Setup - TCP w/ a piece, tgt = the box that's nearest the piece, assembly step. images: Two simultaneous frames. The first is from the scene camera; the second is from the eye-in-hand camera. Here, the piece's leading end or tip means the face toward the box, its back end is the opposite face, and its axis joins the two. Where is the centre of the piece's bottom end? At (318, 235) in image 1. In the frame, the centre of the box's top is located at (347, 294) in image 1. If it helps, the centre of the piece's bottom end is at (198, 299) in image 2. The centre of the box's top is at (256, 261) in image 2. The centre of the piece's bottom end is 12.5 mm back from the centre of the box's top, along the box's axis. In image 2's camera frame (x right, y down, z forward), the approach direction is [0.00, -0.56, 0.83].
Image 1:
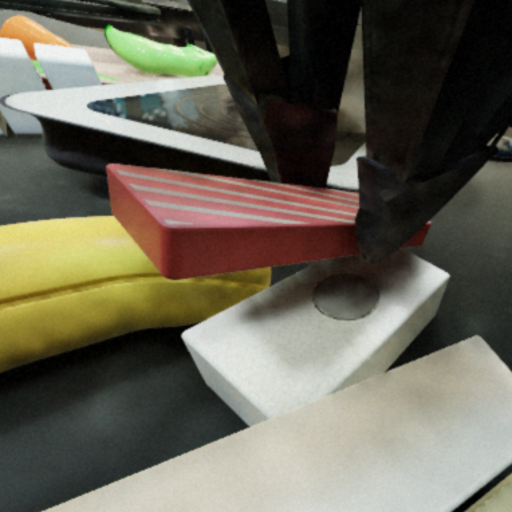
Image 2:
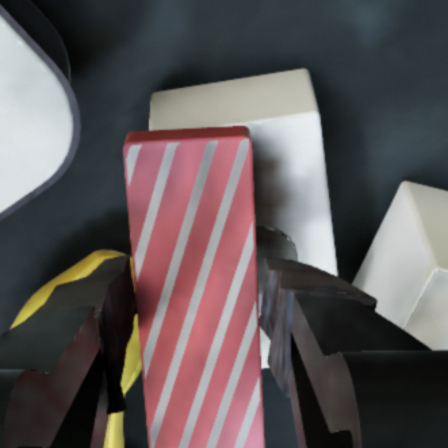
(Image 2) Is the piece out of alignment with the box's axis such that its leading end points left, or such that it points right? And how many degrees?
right, 0.4°
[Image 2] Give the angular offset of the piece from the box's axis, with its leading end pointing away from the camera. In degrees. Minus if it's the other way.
15.6
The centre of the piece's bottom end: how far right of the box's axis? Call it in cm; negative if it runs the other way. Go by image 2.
-1.3
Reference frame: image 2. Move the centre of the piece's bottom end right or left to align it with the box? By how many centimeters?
right, 1.3 cm
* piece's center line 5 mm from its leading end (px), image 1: (322, 218)
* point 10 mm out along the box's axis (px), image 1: (349, 266)
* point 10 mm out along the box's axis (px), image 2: (259, 290)
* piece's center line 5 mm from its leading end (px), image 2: (198, 309)
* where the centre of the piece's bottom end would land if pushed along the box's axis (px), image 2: (198, 263)
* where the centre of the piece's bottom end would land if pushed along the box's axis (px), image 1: (319, 270)
